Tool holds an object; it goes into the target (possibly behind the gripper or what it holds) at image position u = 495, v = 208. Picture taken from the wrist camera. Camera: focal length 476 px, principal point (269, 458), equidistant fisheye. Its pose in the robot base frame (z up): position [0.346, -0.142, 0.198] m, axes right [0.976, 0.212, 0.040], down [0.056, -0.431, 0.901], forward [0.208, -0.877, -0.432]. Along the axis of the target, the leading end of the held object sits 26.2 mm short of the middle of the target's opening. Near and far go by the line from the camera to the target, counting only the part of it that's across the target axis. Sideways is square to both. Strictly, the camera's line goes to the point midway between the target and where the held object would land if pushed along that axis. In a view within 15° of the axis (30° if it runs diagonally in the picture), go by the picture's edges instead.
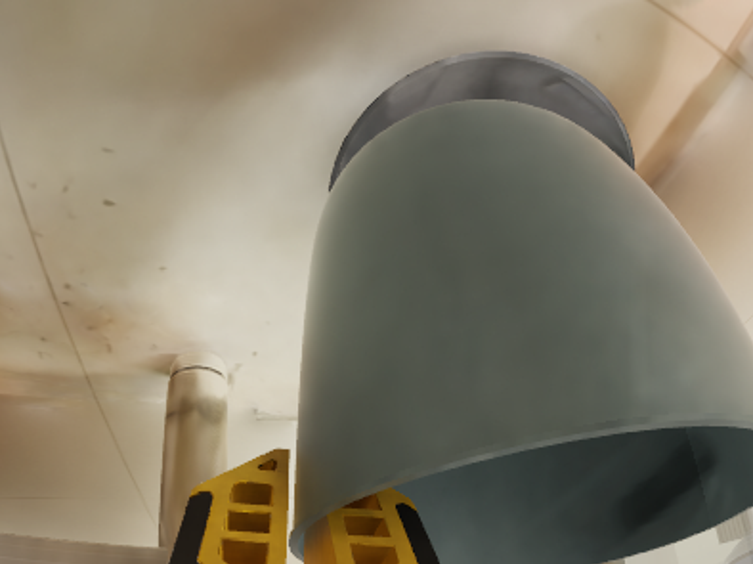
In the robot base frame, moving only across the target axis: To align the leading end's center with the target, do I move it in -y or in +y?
+y
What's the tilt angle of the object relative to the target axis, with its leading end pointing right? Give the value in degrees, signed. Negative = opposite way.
5
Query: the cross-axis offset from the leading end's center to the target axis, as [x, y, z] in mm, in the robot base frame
[17.8, 6.7, 0.0]
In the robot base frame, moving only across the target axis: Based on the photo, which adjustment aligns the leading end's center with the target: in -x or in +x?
+x
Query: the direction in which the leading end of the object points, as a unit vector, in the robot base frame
[0.06, 0.06, -1.00]
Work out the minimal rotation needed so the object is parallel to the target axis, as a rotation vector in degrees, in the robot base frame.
[-4, 4, 0]
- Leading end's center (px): (478, 239)
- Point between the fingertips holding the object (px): (299, 461)
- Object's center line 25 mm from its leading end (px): (490, 275)
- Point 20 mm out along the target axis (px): (508, 231)
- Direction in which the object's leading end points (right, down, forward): [0.03, -0.92, 0.39]
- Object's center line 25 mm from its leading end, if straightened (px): (495, 274)
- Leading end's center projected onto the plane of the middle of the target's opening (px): (461, 208)
